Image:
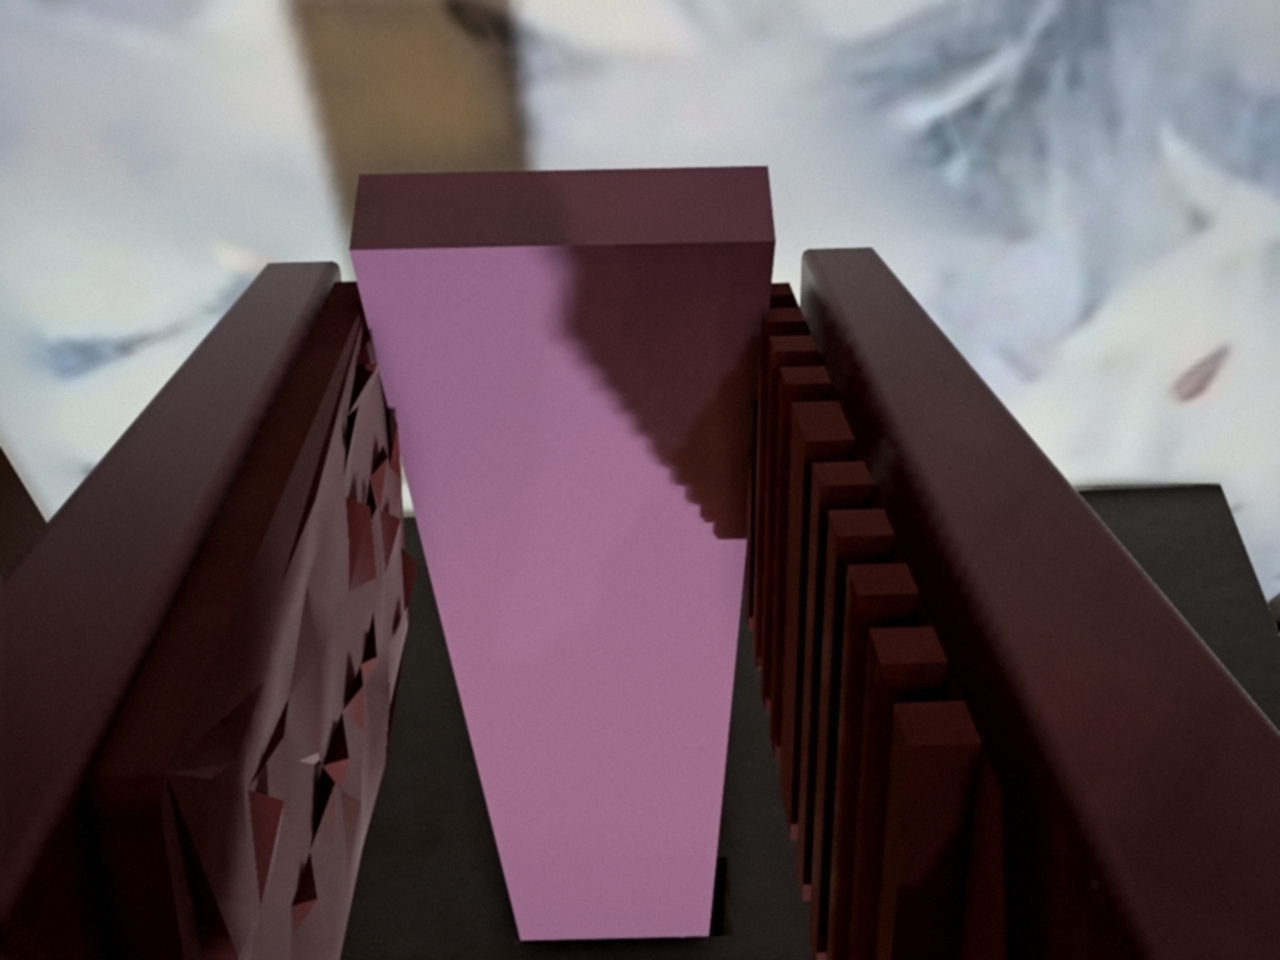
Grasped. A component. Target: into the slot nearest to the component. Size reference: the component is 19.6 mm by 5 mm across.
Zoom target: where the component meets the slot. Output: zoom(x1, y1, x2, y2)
zoom(270, 310, 920, 960)
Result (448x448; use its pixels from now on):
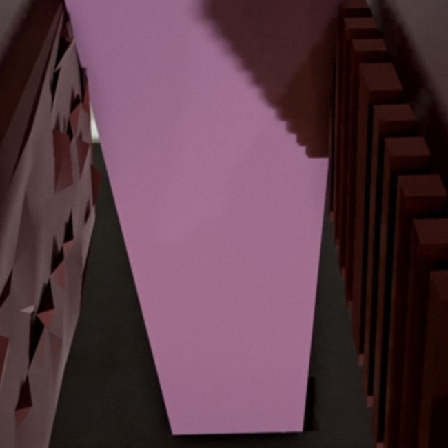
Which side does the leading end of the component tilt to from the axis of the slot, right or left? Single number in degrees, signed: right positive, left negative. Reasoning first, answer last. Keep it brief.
Leading end at [237, 416]
50 mm back along its center line: [226, 270]
If it were straight, that would be at [224, 234]
The difference has a component of 0.2 px right
At about 8.89 px/mm, that's 0.2 / 8.89 = 0.0 mm
Its back end leans asin(0.0 / 50) = 0° that way
So: 0
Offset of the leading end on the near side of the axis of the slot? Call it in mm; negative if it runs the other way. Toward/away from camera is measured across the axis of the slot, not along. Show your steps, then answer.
Leading end at [237, 416], slot at [243, 406]
Gap along the axis ≈ 5.4 mm
Pushed straight in, it lands at [238, 430]
Its miss has a component of 23.8 px to the near side
Scale that way ≈ 6.07 px/mm
Offset = 23.8 / 6.07 = 3.9 mm
So: 3.9
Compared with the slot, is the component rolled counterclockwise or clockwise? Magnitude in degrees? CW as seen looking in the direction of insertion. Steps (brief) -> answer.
Across its leading end, its midline runs from [173, 418] to [301, 415]
Matched to the slot, that would run from [173, 419] to [301, 413]
So it's rolled about 1° clockwise
So: clockwise, 1°
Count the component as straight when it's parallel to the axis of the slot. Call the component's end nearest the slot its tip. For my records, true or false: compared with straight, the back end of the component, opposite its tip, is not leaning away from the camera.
True
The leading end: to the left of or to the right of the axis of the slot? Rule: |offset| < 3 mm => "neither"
neither
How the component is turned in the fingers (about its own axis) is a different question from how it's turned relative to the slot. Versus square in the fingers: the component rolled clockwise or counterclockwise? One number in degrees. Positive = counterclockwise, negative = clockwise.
-1
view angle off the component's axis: 18°
